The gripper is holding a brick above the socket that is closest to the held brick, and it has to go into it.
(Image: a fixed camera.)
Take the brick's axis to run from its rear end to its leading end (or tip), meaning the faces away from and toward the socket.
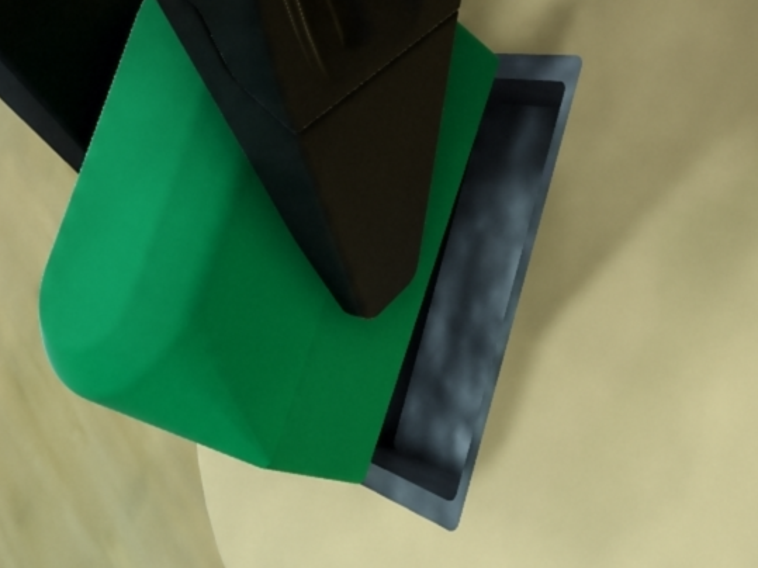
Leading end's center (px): [352, 248]
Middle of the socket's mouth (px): [438, 274]
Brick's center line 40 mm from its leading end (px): [133, 145]
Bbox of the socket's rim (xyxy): [327, 74, 567, 503]
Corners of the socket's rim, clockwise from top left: [425, 74], [567, 81], [454, 503], [327, 441]
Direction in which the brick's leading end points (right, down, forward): [0.50, 0.24, 0.83]
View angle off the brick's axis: 43.9 degrees
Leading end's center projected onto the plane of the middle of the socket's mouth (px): [437, 272]

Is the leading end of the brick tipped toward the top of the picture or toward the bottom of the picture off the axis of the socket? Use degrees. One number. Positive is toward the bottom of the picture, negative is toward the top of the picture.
+6.7

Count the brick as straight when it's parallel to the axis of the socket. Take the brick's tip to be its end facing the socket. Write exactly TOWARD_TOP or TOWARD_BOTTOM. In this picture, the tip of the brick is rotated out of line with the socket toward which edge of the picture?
TOWARD_BOTTOM

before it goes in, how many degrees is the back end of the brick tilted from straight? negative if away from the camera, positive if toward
+9.7°

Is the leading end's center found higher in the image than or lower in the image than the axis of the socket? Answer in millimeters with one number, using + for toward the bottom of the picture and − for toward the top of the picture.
-0.3

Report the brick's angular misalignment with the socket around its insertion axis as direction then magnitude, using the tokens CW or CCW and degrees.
CCW 2.1

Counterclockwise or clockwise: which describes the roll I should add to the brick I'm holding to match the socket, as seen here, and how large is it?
Clockwise, 2.1°.

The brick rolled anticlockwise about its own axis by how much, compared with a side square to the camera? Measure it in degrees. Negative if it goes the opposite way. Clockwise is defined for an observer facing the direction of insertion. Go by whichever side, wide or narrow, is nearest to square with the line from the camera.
+9.4
